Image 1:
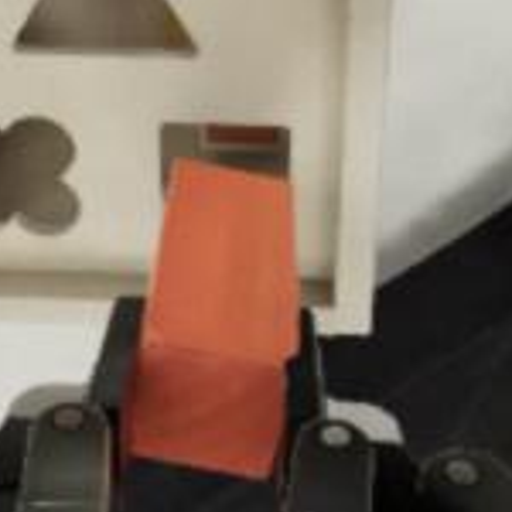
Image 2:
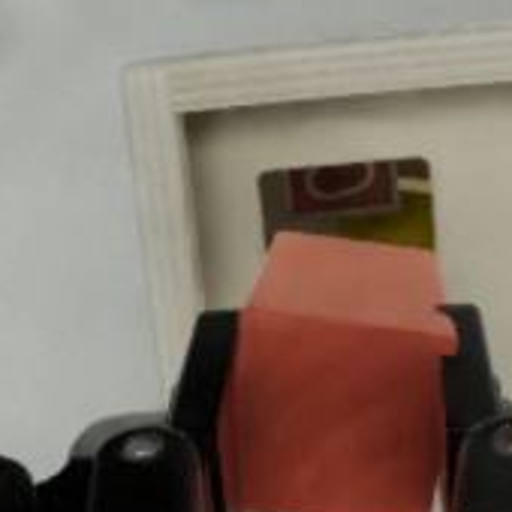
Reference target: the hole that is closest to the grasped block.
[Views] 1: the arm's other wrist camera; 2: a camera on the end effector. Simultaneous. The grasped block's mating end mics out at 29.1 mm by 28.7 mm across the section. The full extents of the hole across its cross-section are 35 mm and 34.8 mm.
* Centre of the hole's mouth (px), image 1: [225, 180]
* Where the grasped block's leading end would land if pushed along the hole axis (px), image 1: [230, 157]
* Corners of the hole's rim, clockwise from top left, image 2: [255, 172], [429, 156], [442, 326], [273, 340]
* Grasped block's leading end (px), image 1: [223, 217]

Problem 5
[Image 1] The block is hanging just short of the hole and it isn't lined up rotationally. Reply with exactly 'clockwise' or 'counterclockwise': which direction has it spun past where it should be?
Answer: clockwise

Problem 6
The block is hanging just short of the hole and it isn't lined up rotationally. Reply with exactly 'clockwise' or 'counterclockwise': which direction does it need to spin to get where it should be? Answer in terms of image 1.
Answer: counterclockwise
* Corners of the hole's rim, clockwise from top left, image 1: [158, 122], [290, 126], [288, 235], [163, 231]
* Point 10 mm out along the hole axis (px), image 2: [350, 258]

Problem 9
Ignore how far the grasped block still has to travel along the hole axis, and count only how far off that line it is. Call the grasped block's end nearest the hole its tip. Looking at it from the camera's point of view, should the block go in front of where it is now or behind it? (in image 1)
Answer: behind

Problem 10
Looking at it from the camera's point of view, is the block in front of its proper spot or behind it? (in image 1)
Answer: front
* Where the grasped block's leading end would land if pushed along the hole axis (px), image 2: [346, 286]
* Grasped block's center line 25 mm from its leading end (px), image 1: [218, 286]
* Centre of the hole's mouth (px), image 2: [350, 249]
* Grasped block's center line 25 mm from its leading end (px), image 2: [342, 354]

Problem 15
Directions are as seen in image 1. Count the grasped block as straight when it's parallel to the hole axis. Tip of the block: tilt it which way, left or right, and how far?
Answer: 1.5° to the right

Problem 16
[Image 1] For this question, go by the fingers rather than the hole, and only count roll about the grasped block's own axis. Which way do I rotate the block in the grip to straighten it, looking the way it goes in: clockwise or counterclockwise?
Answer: counterclockwise
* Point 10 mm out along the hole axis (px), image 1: [222, 202]
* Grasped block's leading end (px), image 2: [346, 317]

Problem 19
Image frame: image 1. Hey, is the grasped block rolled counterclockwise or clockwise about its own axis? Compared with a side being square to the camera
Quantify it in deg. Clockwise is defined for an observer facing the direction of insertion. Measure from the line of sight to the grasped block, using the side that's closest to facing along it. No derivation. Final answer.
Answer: 8.0° clockwise

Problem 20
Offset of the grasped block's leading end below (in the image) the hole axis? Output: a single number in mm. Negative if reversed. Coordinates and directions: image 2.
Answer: +7.6

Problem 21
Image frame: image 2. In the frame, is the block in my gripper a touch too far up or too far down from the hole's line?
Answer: down

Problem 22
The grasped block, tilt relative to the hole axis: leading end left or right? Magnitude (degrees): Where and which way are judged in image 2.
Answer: 1.5° right

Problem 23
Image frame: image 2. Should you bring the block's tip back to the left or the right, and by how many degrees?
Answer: The left, 1.5°
